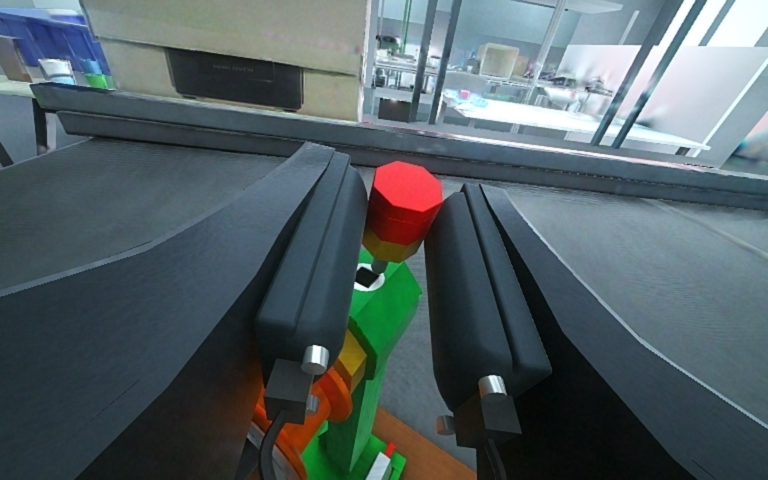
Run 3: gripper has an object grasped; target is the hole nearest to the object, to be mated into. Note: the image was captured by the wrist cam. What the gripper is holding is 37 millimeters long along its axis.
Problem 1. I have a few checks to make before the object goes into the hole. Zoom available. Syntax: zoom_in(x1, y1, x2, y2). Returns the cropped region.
zoom_in(290, 170, 440, 320)
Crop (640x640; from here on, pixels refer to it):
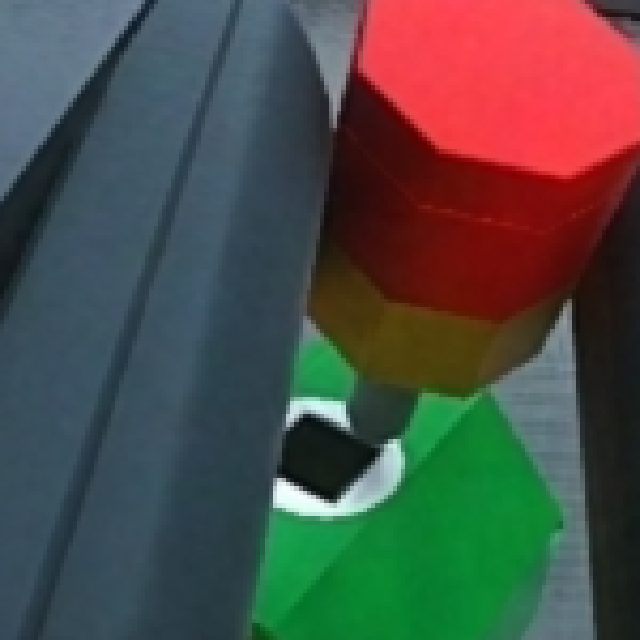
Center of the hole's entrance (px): (319, 454)
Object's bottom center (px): (373, 427)
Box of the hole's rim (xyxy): [257, 413, 379, 498]
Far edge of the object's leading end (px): (377, 402)
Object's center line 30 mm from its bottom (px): (474, 152)
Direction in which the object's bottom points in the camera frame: [-0.21, 0.61, 0.76]
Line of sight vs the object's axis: 34°
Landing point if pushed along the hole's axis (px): (370, 442)
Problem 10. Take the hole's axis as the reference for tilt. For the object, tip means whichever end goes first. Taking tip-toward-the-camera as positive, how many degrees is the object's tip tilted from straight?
-16 degrees
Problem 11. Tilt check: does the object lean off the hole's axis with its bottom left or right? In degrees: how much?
Left, 6°
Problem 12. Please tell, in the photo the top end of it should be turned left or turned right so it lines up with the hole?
left
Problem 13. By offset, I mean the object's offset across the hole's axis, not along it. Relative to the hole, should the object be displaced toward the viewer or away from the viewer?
Toward the viewer
